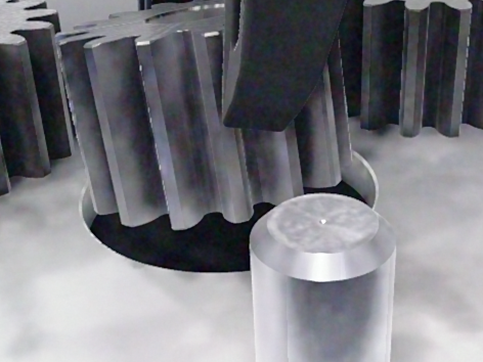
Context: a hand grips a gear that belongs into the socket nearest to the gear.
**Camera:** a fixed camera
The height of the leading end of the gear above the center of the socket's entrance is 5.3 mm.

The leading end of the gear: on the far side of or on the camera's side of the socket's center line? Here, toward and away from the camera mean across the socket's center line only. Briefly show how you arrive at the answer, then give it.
Bottom at [221, 174], socket at [229, 185]
Gap along the axis ≈ 5.3 mm
Pushed straight in, it lands at [223, 202]
Its miss has a component of 16.8 px towards the camera
Scale that way ≈ 2.96 px/mm
Offset = 16.8 / 2.96 = 5.7 mm
So: Camera's side
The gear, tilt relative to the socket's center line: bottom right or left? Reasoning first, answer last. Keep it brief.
Bottom at [221, 174]
20 mm back along its center line: [201, 53]
If it were straight, that would be at [213, 57]
The difference has a component of 12.3 px left
At about 6.61 px/mm, that's 12.3 / 6.61 = 1.9 mm
Its rear end leans asin(1.9 / 20) = 5° that way, so its bottom points right
So: Right
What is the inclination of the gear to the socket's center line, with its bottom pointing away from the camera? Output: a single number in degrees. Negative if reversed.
-9
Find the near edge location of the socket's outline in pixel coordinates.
[236, 271]
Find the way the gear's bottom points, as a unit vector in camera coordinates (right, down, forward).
[0.13, 0.93, 0.33]
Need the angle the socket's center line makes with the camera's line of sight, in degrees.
61
